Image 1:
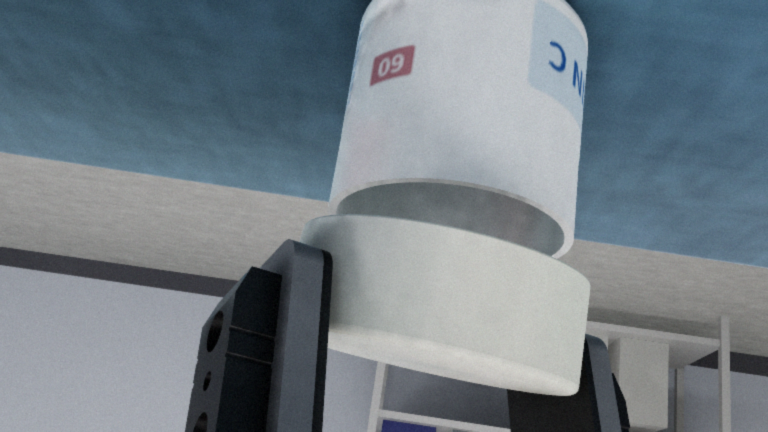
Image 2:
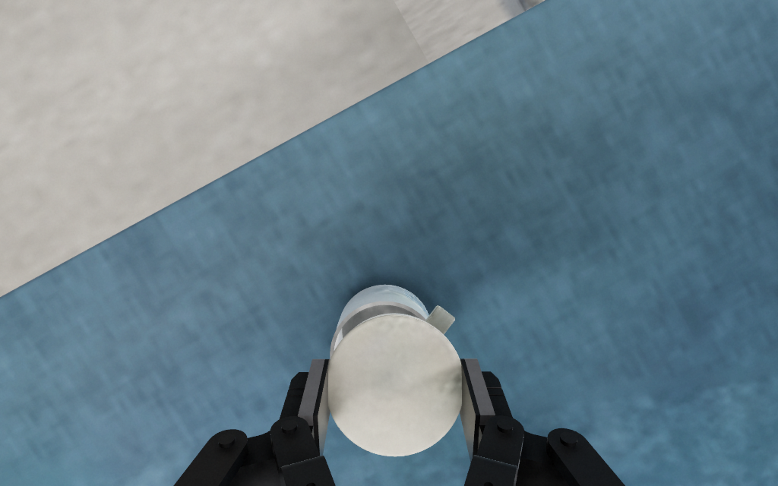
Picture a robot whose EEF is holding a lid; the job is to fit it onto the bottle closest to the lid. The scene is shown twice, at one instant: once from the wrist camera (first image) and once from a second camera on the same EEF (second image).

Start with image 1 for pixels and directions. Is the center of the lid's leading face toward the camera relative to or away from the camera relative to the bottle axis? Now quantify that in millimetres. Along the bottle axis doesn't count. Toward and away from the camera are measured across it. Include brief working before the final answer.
Image 1: leading end at (444, 260), bottle at (448, 230)
Image 2: leading end at (394, 375), bottle at (384, 355)
Let g be the gap along the axis, d the offset away from image 1's camera, and s the offset to the right in image 1
s ≈ -0.1 mm
In image 1 it looks 5.5 mm out along the axis: 0.94 g + 0.35 d = 5.5
In image 2 it looks 8.5 mm out along the axis: 0.29 g - 0.81 d + 0.51 s = 8.5
Solving: g = 8.6 mm, d = -7.5 mm
=> 7.5 mm toward

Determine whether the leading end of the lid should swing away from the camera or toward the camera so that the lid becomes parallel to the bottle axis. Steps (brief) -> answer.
If it were straight, the lid would be seen about 71° from end-on
It's seen about 78° from end-on
Its tail end leans 78 - 71 = 7° away from the camera, so its leading end points toward the camera
=> Away

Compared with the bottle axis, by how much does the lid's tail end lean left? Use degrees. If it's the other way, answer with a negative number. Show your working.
Leading end at (444, 260)
10 mm back along its center line: (433, 313)
If it were straight, that would be at (437, 312)
The difference has a component of 4.3 px left
At about 5.55 px/mm, that's 4.3 / 5.55 = 0.8 mm
Its tail end leans asin(0.8 / 10) = 5° that way, so its leading end points right
=> 5

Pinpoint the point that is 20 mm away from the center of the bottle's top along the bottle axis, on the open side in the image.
(435, 329)

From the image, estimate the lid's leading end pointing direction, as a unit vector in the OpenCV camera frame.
[0.22, -0.95, 0.24]

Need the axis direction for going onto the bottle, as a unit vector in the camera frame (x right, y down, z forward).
[0.15, -0.92, 0.36]

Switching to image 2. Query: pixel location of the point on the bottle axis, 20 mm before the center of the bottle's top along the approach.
(384, 369)

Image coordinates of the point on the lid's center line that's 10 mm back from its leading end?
(394, 380)

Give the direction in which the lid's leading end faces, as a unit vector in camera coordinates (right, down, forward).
[-0.01, 0.07, 1.00]

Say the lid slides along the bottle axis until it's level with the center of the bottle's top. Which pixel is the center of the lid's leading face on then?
(393, 369)

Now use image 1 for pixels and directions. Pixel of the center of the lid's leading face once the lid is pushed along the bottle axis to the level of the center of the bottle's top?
(449, 216)

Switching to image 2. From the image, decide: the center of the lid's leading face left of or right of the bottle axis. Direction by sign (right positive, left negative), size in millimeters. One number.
3.9
